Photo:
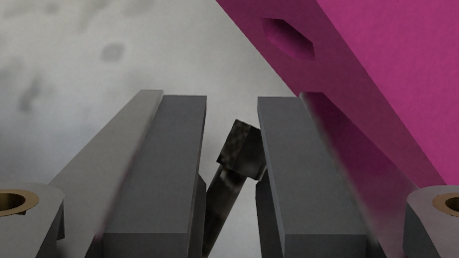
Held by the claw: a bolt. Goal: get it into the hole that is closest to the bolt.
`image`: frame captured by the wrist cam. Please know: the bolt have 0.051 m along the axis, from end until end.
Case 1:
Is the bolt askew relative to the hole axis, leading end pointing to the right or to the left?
left
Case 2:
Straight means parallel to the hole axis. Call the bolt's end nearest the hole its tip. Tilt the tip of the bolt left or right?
Right
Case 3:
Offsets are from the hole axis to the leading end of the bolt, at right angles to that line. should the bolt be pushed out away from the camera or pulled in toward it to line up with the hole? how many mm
pulled in toward the camera, 2.6 mm
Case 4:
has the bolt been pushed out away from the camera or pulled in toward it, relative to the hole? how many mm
pushed out away from the camera, 2.6 mm
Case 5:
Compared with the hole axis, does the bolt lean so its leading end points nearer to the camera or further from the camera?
nearer
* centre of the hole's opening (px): (288, 39)
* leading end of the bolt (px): (258, 128)
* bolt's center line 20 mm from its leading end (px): (210, 229)
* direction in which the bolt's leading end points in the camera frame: [0.43, -0.90, 0.01]
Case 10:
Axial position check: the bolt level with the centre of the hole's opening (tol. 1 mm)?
no
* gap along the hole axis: 16.3 mm
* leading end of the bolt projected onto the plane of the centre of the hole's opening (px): (306, 58)
